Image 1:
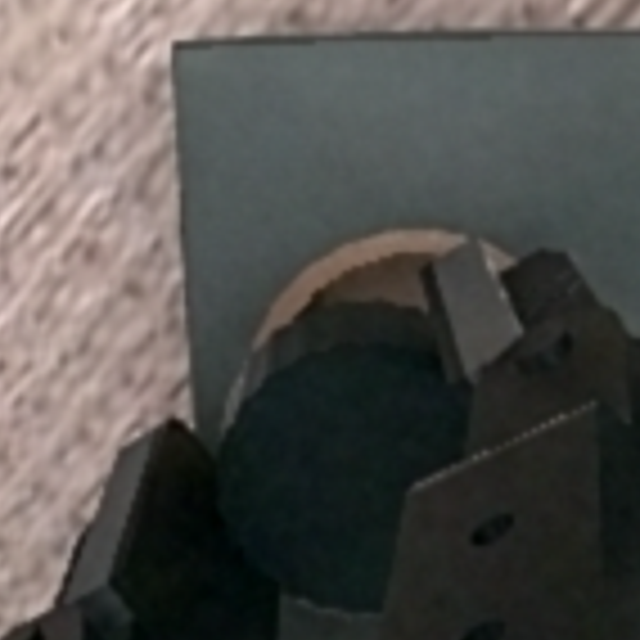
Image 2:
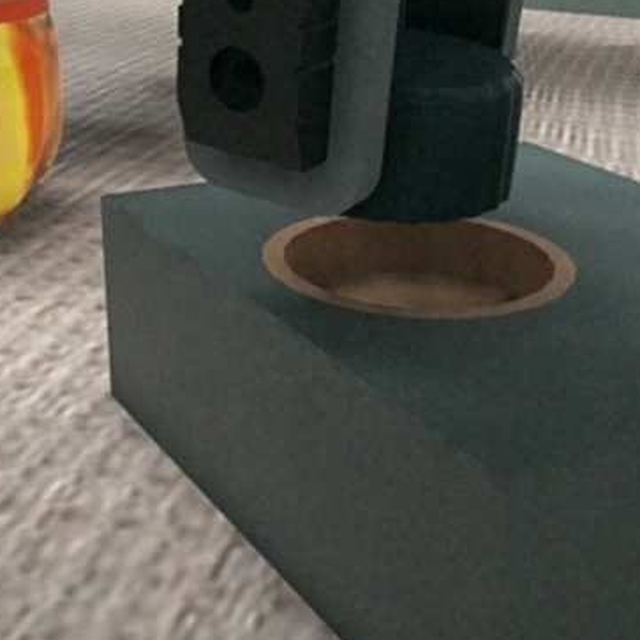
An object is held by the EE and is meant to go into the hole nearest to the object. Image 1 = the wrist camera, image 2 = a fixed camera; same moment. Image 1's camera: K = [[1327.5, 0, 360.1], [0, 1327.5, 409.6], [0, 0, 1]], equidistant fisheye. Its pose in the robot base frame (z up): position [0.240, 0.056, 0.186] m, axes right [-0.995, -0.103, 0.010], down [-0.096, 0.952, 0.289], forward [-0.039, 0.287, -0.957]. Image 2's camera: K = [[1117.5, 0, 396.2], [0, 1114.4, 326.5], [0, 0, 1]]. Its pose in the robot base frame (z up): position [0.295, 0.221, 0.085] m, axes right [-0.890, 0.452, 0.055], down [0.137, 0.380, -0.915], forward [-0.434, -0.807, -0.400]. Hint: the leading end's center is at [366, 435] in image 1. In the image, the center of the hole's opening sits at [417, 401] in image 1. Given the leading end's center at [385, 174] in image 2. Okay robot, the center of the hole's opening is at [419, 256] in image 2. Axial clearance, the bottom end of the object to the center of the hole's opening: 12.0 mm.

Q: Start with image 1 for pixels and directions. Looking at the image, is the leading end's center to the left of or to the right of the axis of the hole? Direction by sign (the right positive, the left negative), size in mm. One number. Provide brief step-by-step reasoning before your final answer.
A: Leading end at [366, 435], hole at [417, 401]
Gap along the axis ≈ 12.0 mm
Pushed straight in, it lands at [364, 404]
Its miss has a component of 52.2 px to the left
Scale that way ≈ 8.38 px/mm
Offset = 52.2 / 8.38 = 6.2 mm
So: -6.2

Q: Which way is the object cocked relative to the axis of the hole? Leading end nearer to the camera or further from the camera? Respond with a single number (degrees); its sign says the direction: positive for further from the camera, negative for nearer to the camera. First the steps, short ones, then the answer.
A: Leading end at [366, 435]
10 mm back along its center line: [367, 471]
If it were straight, that would be at [367, 464]
The difference has a component of 7.2 px further from the camera
At about 9.11 px/mm, that's 7.2 / 9.11 = 0.8 mm
Its back end leans asin(0.8 / 10) = 5° that way, so its leading end points nearer to the camera
So: -5

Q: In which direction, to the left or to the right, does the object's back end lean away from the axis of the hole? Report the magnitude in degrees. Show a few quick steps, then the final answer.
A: Leading end at [366, 435]
10 mm back along its center line: [367, 471]
If it were straight, that would be at [367, 464]
The difference has a component of 1.4 px to the left
At about 9.65 px/mm, that's 1.4 / 9.65 = 0.1 mm
Its back end leans asin(0.1 / 10) = 1° that way, so its leading end points to the right
So: 1 degree left
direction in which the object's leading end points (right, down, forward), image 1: [0.00, -0.36, 0.93]
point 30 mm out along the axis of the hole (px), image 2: [434, 25]
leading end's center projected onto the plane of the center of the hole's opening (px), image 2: [380, 264]
